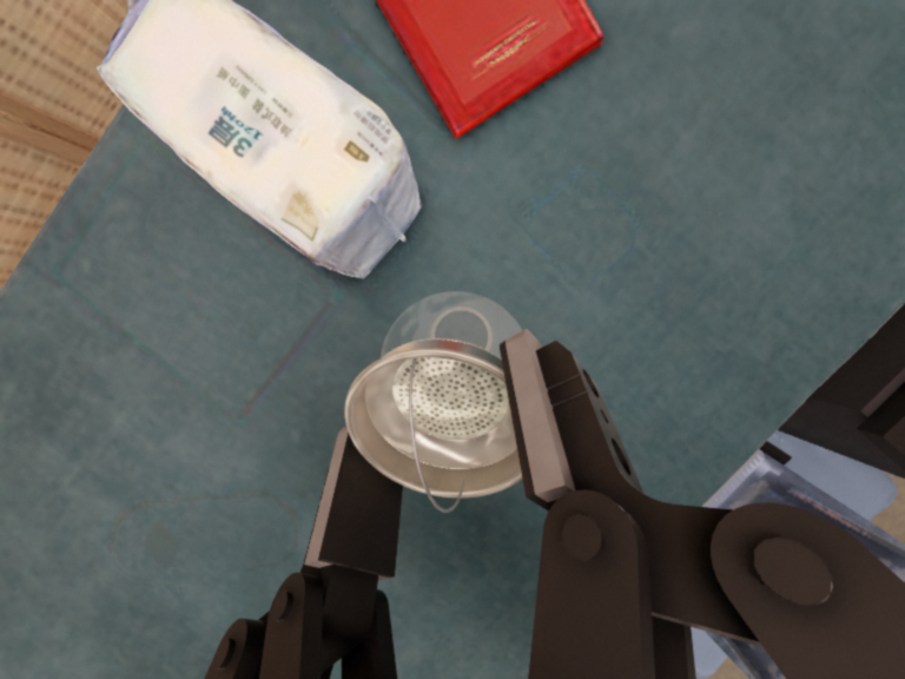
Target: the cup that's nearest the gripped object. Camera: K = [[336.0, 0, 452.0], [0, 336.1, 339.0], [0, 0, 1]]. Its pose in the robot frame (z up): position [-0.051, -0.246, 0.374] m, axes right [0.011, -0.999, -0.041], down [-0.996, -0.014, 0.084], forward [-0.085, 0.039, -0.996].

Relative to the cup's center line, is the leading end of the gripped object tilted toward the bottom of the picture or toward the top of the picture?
Up
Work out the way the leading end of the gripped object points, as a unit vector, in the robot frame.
[0.44, -0.10, -0.89]
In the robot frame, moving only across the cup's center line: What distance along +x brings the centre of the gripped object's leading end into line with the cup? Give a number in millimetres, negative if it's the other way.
+0.5
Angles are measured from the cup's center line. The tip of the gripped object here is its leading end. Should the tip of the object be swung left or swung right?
It should be swung left.
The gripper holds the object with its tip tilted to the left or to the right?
The tip is tilted to the right.
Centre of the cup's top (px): (455, 368)
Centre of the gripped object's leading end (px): (449, 396)
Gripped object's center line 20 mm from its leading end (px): (436, 450)
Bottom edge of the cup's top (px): (455, 443)
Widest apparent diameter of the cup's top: 153 px
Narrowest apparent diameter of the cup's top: 150 px
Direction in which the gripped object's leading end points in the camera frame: [0.14, -0.51, 0.85]
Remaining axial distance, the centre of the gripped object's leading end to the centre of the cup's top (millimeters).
Can't tell exactly from nearly end-on: probably 36 to 51 mm. A look from the side would help.
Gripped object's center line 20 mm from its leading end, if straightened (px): (445, 418)
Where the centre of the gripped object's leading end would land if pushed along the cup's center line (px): (454, 369)
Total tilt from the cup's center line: 27°
